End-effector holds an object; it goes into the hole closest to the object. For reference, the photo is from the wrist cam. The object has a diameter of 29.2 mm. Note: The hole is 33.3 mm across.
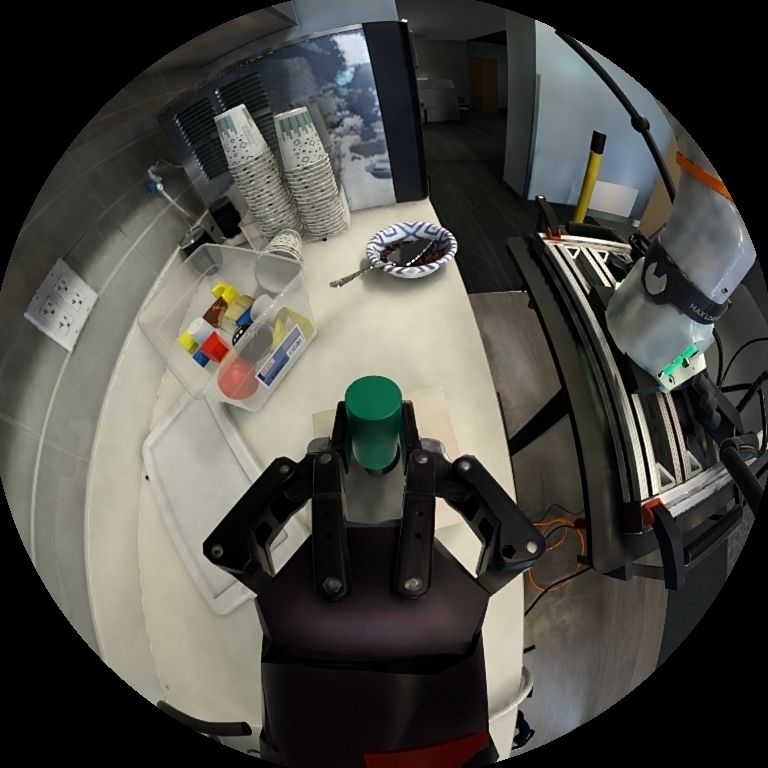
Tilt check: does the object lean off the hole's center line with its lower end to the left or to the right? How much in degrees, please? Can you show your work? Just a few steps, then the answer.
Lower end at x=375, y=450
50 mm back along its center line: x=373, y=408
If it were straight, that would be at x=357, y=430
The difference has a component of 14.8 px to the right
At about 1.86 px/mm, that's 14.8 / 1.86 = 8.0 mm
Its upper end leans asin(8.0 / 50) = 9° that way, so its lower end points to the left
Answer: 9 degrees left
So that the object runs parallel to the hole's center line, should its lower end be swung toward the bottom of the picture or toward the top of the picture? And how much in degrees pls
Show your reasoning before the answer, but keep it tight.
Lower end at x=375, y=450
50 mm back along its center line: x=373, y=408
If it were straight, that would be at x=357, y=430
The difference has a component of 21.9 px toward the top of the picture
At about 1.8 px/mm, that's 21.9 / 1.8 = 12.2 mm
Its upper end leans asin(12.2 / 50) = 14° that way, so its lower end points toward the bottom of the picture
Answer: 14 degrees up
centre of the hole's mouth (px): x=377, y=452
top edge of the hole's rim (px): x=377, y=430
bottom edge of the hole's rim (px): x=377, y=475
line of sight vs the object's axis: 26 degrees
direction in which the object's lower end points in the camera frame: [-0.01, 0.65, 0.76]
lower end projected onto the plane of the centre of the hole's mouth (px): x=377, y=452
